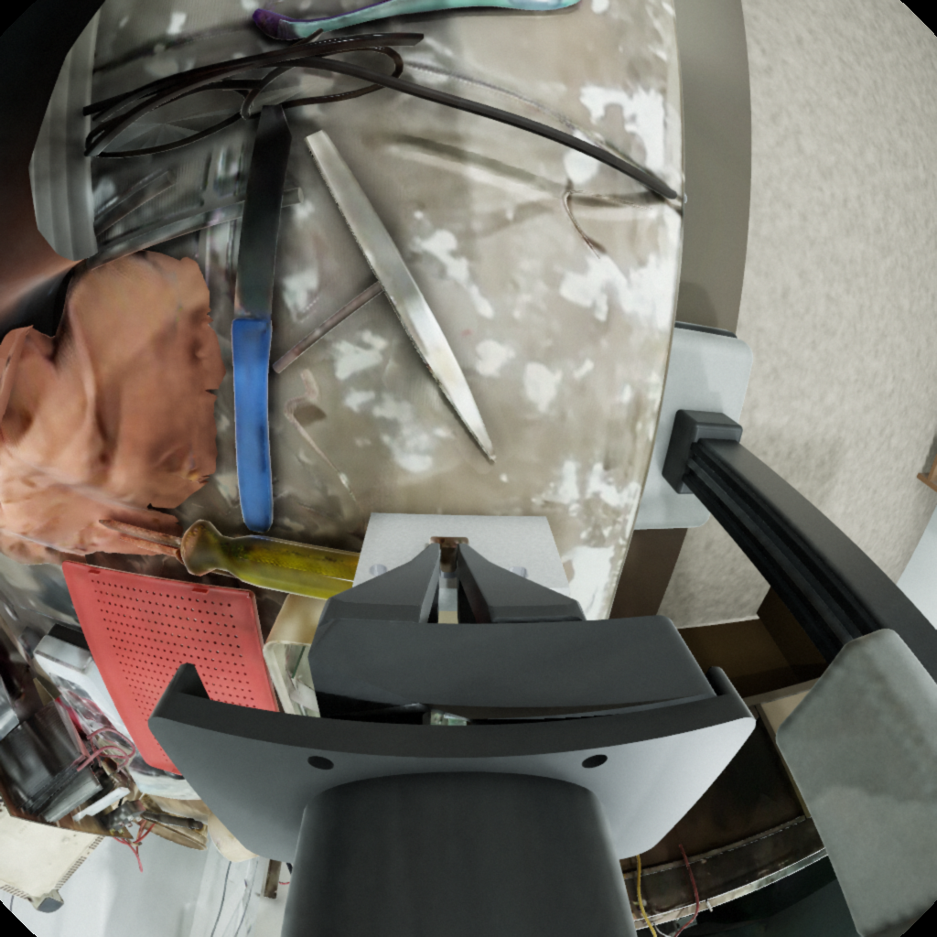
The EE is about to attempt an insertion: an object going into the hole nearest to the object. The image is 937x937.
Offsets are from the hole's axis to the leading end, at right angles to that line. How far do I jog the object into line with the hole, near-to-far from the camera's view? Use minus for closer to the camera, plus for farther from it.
+5.0 mm

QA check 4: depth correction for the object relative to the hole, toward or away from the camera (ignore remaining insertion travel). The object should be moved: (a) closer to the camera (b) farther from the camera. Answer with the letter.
b

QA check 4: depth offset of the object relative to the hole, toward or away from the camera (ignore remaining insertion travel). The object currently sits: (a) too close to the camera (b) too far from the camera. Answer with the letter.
a

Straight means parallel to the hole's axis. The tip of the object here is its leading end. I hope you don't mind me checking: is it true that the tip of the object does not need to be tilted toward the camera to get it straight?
No
